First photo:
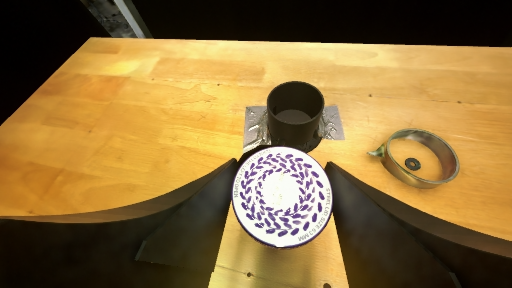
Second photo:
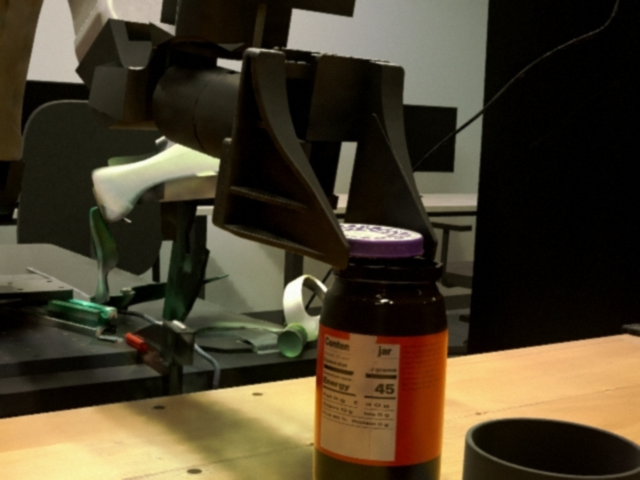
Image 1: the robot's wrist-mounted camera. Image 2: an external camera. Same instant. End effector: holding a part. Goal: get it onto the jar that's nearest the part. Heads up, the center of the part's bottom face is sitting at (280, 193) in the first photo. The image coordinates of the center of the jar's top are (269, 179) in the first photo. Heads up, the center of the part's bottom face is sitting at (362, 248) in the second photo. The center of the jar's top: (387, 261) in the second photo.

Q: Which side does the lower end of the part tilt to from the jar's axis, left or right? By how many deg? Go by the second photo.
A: 1° left

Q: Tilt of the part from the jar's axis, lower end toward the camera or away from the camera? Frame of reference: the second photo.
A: Away

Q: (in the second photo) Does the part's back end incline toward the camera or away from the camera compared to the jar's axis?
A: Toward

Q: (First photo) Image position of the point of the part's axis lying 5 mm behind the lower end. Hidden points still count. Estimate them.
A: (280, 191)

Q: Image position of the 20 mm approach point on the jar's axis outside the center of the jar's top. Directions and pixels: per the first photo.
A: (268, 170)

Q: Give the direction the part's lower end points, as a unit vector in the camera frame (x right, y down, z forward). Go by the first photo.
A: [0.10, 0.50, 0.86]

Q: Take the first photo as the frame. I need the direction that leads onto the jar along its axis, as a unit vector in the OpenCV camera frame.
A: [0.10, 0.47, 0.88]

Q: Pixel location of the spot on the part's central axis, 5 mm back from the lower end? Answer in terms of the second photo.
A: (363, 239)

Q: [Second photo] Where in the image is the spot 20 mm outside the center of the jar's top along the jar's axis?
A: (389, 224)

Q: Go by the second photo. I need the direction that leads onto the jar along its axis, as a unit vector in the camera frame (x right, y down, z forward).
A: [-0.04, 0.99, 0.11]

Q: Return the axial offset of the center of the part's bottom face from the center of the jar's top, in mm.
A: 6.0

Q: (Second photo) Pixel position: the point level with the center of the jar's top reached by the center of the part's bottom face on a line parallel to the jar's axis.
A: (362, 259)

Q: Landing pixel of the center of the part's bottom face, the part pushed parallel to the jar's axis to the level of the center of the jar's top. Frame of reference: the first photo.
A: (280, 195)

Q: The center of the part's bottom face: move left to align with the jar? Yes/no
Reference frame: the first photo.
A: Yes

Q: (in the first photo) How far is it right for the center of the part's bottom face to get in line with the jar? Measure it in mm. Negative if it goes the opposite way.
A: -7.2
